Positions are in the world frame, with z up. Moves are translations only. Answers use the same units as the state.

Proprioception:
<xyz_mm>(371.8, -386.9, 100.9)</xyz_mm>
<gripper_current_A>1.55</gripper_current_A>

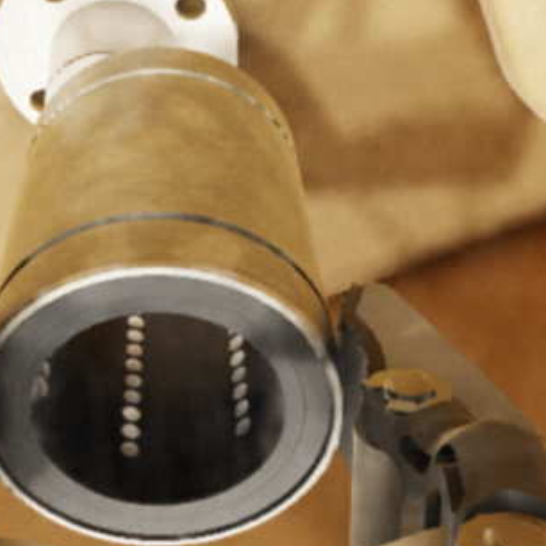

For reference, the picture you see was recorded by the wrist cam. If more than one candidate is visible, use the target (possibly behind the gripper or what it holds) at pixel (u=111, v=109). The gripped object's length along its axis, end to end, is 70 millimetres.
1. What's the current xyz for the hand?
(371.8, -386.9, 100.9)
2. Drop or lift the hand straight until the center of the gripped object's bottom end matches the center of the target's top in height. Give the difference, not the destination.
(0.0, 0.0, -22.5)
